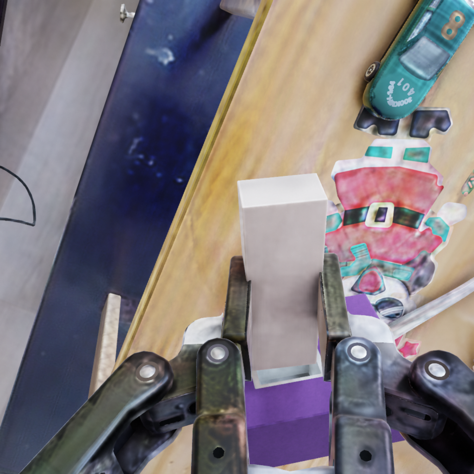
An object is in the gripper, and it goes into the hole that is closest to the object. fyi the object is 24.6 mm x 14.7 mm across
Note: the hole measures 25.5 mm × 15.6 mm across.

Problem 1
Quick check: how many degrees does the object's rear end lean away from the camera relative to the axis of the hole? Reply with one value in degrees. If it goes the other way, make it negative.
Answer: -1
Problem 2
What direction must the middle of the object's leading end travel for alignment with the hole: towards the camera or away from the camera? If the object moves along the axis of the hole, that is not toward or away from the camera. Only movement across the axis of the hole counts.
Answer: Away
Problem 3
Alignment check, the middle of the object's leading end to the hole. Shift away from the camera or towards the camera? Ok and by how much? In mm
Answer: Away, 6 mm
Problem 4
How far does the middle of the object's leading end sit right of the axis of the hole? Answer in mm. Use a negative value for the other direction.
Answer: -2
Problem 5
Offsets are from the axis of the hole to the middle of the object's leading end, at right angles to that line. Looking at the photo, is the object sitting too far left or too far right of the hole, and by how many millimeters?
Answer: Too far left, 2 mm
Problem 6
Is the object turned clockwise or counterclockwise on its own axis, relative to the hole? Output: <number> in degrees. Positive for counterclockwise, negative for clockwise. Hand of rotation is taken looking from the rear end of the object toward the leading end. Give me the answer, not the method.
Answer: -5
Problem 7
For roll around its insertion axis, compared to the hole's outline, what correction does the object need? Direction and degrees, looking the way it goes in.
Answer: Counterclockwise 5°
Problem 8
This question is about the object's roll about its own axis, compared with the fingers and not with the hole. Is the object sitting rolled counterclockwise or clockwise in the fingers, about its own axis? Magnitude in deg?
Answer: Counterclockwise, 8°
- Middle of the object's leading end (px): [281, 352]
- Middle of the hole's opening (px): [286, 363]
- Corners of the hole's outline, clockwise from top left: [252, 354], [310, 344], [321, 373], [260, 385]
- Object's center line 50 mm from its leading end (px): [281, 254]
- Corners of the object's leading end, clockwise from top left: [247, 340], [308, 334], [316, 364], [252, 371]
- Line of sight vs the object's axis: 38°
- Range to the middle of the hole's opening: 21.0 cm
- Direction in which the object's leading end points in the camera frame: [0.06, 0.78, 0.62]
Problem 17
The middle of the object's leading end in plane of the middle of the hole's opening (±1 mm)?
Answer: No
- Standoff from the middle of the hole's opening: 15 mm
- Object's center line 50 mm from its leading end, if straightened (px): [281, 252]
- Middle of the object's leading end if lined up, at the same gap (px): [286, 340]
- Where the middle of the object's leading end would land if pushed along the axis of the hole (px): [281, 375]
